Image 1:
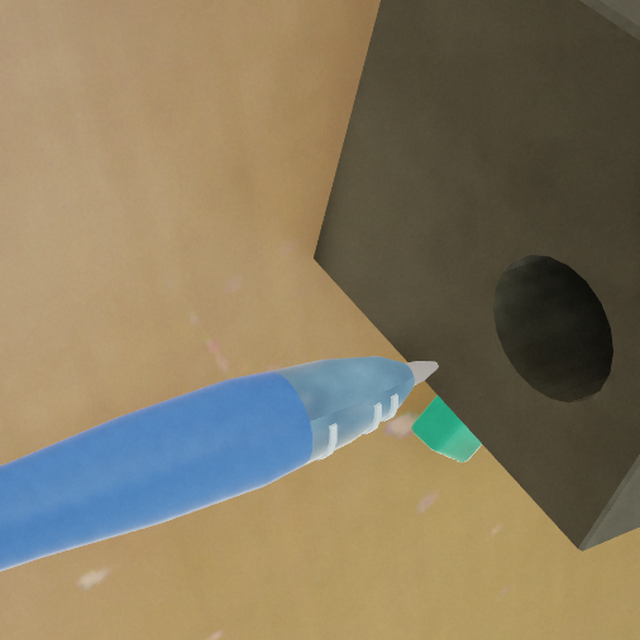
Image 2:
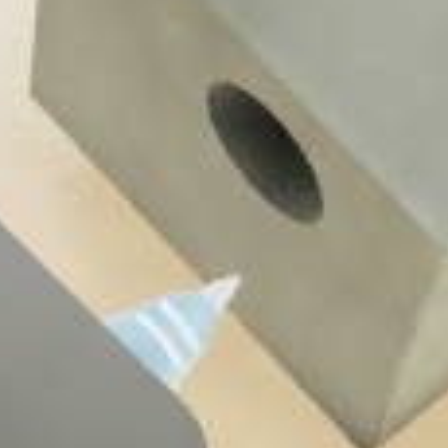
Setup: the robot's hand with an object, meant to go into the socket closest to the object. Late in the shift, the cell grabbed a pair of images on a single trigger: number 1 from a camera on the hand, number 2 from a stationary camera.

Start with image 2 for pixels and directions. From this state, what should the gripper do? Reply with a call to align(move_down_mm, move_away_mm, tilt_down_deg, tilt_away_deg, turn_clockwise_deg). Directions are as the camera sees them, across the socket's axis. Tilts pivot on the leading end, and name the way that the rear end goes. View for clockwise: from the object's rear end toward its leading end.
align(-7.5, -2.8, -1, 0, 0)
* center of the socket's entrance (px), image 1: (549, 329)
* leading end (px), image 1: (435, 365)
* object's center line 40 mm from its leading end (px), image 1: (101, 483)
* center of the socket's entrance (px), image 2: (264, 153)
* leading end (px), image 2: (237, 278)
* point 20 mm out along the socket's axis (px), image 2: (99, 280)
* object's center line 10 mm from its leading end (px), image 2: (155, 343)
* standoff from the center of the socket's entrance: 8.5 mm
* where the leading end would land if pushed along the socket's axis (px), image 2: (306, 224)
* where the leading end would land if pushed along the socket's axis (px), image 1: (499, 342)
